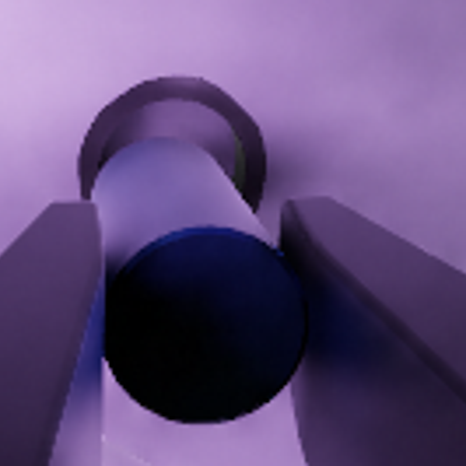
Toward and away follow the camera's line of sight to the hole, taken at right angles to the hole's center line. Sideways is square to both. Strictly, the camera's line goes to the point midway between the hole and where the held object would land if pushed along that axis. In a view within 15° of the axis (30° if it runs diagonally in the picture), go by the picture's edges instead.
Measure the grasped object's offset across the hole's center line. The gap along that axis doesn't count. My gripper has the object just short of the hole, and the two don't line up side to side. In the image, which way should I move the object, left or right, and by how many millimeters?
Right, 2.7 mm
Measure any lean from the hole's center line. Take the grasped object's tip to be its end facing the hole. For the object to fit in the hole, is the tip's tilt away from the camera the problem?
Yes
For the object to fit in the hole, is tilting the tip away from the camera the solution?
No
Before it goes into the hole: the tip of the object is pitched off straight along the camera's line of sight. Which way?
Away from the lens
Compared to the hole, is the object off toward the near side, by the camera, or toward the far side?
Toward the far side, 2.4 mm.
